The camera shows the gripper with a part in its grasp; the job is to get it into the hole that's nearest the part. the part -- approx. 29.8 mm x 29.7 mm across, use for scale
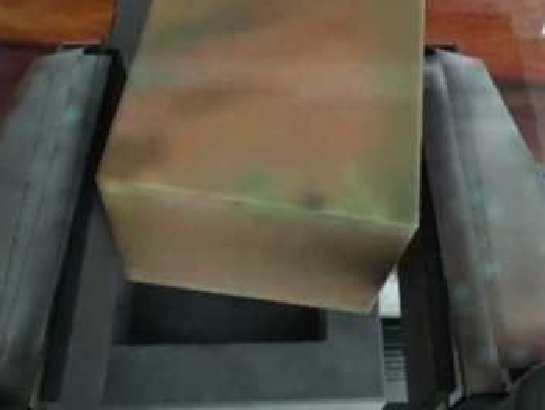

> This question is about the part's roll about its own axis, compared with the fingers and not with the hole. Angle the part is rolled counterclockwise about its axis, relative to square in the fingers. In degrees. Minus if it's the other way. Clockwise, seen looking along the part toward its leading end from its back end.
-7.8
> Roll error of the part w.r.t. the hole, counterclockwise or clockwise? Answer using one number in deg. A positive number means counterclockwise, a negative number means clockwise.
-8.0
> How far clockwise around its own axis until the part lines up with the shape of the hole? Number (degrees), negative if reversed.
-8.0
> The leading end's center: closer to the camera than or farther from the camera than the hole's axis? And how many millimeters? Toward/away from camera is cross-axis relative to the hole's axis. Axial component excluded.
Closer, 2.6 mm
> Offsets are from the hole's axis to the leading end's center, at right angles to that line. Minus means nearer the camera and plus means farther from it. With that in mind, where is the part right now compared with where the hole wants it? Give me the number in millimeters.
-2.6 mm
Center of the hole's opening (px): (226, 235)
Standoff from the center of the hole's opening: 27.0 mm
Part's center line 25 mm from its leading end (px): (278, 87)
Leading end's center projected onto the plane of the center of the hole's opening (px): (263, 249)
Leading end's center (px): (267, 180)
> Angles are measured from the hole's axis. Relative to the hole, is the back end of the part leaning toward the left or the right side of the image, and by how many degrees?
Toward the right side, 1.6 degrees
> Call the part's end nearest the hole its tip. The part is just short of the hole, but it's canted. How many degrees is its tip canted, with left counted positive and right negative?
+1.6°
